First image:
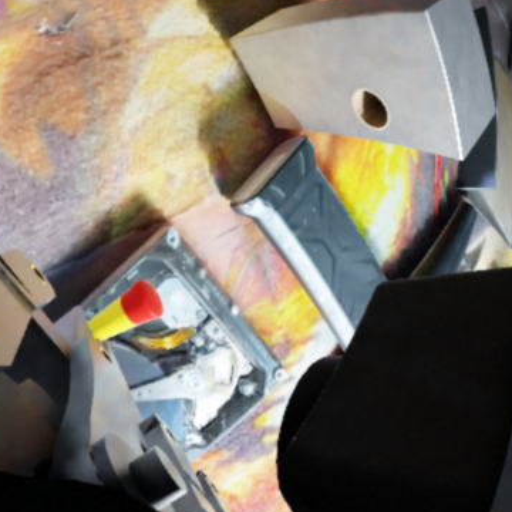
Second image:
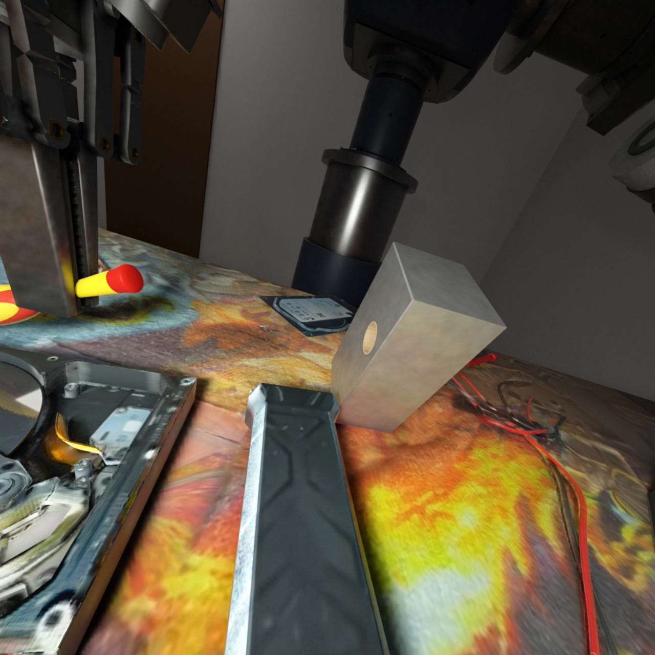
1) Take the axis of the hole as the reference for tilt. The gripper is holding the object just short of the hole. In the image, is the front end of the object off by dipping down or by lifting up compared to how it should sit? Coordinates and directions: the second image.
up
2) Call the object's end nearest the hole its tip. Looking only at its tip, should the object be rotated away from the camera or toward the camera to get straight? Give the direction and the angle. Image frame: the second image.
Away from the camera, 13°
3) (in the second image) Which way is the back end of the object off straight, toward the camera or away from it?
Away from the camera, by 13°.
